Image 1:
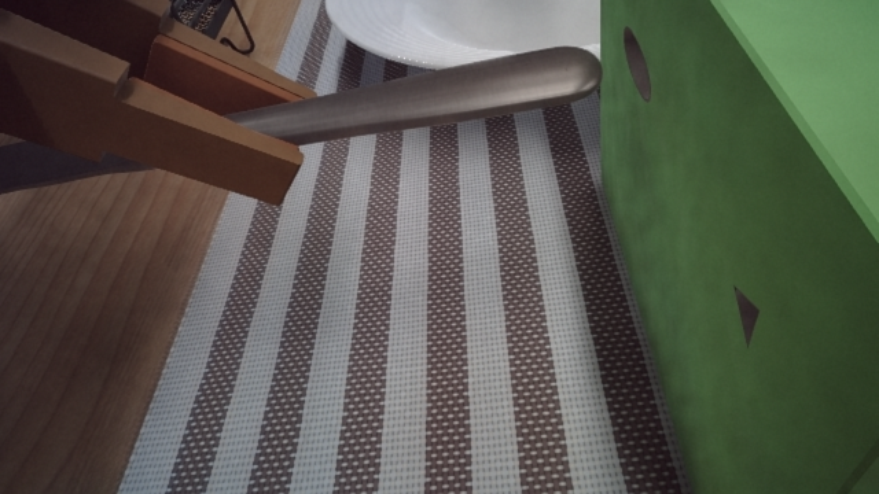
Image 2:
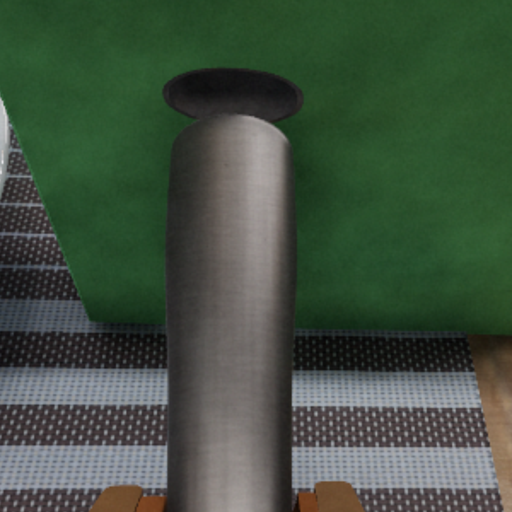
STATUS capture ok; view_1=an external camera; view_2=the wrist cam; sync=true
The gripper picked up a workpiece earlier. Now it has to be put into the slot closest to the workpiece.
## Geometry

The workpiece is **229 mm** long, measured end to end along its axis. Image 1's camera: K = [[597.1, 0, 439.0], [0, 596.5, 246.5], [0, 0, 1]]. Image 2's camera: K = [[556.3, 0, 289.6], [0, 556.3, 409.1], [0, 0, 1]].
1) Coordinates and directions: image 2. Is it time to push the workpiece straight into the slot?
Yes. It's lined up and straight, so slide it straight in.
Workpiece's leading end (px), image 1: [601, 66]
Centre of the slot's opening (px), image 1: [636, 62]
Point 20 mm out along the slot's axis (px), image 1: [539, 79]
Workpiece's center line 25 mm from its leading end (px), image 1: [482, 88]
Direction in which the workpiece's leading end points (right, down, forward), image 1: [0.98, -0.15, -0.12]
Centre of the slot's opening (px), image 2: [233, 97]
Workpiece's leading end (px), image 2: [233, 120]
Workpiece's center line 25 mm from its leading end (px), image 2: [231, 228]
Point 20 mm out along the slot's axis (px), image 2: [229, 176]
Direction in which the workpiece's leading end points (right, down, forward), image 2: [-0.03, -0.88, 0.47]
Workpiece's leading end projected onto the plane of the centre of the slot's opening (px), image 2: [234, 94]
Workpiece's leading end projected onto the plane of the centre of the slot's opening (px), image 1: [636, 60]
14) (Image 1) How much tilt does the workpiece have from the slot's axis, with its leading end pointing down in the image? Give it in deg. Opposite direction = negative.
0
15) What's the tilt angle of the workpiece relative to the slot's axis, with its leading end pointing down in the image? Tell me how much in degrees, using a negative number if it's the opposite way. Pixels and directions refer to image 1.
0
